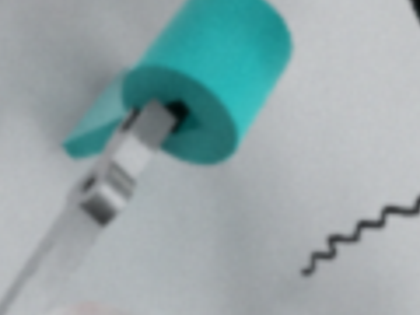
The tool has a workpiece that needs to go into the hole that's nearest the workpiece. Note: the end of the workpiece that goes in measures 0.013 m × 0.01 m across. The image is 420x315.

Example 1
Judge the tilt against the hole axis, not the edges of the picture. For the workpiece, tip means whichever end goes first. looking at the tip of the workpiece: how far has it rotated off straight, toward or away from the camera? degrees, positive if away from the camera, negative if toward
-6°
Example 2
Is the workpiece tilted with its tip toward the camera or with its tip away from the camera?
It's tilted 6° with its tip toward the camera.
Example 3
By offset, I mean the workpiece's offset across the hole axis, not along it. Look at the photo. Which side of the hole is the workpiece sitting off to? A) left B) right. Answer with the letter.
A
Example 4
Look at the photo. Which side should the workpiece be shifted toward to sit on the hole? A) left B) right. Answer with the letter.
B
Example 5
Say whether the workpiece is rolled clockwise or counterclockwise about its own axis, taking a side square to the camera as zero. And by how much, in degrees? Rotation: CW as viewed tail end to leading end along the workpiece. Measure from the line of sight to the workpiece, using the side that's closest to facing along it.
Hard to tell from this view: somewhere between 28° clockwise and 5° counterclockwise. A closer look or another angle would help.
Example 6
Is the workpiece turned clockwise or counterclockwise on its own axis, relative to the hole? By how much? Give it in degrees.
Unclear from this view: somewhere between 3° clockwise and 30° counterclockwise. I'd look again from closer, or from another side.
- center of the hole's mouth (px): (177, 117)
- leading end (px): (154, 113)
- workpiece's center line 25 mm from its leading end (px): (113, 173)
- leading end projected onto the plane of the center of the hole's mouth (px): (157, 108)
